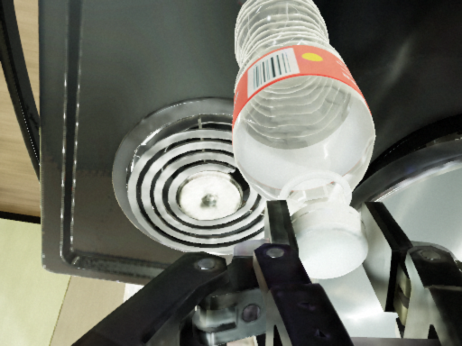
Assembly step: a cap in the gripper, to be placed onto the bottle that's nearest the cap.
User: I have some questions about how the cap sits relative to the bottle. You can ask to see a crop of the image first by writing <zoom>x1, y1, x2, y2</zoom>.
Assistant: <zoom>230, 110, 390, 270</zoom>
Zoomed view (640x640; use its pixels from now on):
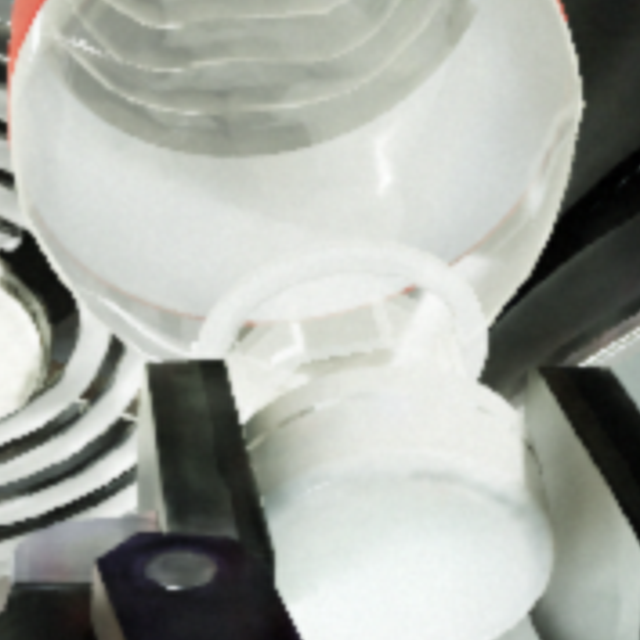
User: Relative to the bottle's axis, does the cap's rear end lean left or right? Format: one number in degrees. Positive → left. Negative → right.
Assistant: +2
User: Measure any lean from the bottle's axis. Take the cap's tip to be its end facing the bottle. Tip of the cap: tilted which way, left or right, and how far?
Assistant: 2° to the right
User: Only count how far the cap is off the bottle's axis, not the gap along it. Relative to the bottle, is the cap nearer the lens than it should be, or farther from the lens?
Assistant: Nearer
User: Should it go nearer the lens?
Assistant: No
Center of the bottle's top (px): [354, 425]
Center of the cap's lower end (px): [372, 479]
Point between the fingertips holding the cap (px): [365, 460]
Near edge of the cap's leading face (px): [345, 366]
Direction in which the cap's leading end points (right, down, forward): [0.01, -0.63, 0.77]
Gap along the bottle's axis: 12 mm
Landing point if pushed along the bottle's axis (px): [349, 384]
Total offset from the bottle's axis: 6 mm
